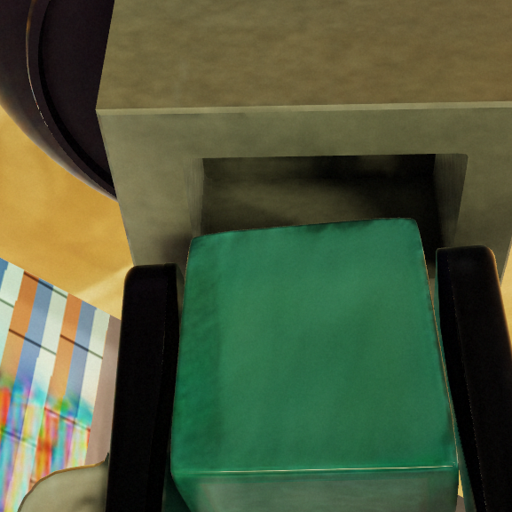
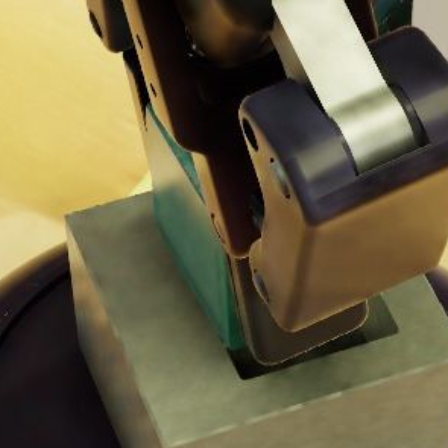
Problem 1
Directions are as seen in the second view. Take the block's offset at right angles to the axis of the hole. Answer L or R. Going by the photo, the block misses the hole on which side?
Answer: L
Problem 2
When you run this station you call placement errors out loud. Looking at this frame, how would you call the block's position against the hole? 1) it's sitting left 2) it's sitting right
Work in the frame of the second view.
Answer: 1
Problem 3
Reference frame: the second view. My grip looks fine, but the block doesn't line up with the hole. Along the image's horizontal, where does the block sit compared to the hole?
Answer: To the left of it.
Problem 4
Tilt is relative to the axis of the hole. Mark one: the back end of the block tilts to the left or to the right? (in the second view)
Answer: left
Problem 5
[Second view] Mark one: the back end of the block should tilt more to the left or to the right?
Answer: right
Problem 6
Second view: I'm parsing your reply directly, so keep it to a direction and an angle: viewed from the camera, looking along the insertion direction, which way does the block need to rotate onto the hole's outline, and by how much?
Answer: clockwise 6°
